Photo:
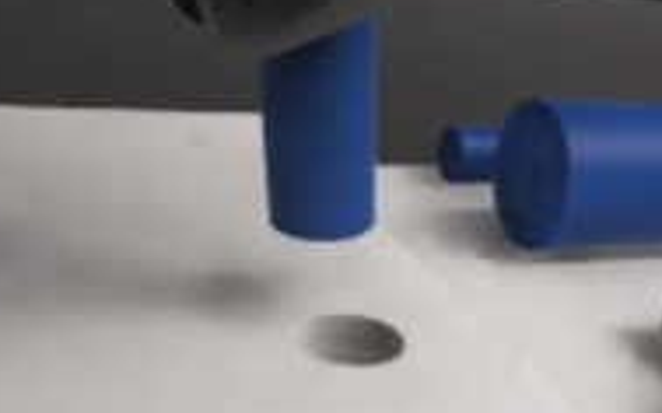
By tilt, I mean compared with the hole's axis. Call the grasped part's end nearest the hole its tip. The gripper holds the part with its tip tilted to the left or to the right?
The tip is tilted to the right.
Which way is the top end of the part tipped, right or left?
It's tipped left.
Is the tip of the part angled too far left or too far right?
Too far right
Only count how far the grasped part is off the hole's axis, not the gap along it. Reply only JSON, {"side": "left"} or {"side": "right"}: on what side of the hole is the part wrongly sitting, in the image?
{"side": "left"}
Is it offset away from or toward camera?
Away
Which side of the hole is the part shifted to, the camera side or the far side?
The far side, 9.6 mm.
